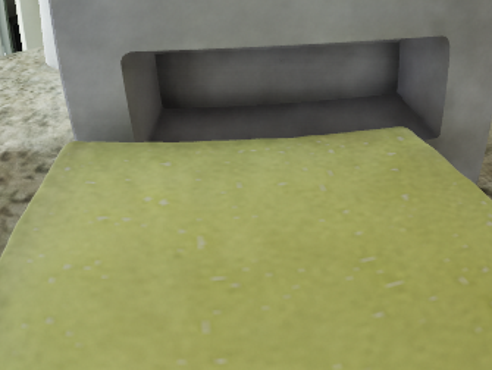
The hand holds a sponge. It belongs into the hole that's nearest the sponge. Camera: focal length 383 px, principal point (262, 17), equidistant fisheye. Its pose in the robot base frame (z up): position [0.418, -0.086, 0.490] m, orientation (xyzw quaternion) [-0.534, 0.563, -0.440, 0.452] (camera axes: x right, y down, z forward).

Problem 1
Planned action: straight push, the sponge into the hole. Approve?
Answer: No. Swing the sponge's back end 7° left, pivoting on its leading end. Roll it 3° counterclockwise, as seen from its back end. Shift the sponge 13 mm right and 10 mm toward the camera. Then push it straight in.

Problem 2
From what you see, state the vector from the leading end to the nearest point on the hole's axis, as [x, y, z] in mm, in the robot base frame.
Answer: [0.4, -12.1, 10.9]

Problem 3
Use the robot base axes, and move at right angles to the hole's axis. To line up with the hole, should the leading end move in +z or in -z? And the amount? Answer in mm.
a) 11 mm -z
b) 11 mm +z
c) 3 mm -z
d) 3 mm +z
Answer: b

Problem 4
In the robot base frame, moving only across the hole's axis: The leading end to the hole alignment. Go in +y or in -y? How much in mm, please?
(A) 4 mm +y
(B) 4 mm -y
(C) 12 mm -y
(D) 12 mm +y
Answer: C

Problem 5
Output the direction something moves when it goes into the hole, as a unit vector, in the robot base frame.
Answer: [1.00, 0.03, 0.00]

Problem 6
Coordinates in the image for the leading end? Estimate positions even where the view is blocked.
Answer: (242, 182)

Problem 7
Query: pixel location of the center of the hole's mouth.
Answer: (294, 103)

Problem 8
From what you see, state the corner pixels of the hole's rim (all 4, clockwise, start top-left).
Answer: (119, 52), (451, 33), (439, 137), (138, 161)

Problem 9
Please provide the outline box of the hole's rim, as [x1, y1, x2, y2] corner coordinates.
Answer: [119, 33, 451, 161]

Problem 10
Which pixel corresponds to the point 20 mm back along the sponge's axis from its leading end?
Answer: (258, 251)

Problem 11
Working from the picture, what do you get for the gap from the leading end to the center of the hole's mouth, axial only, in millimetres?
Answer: 13

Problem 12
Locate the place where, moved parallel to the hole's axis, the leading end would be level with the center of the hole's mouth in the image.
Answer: (242, 149)
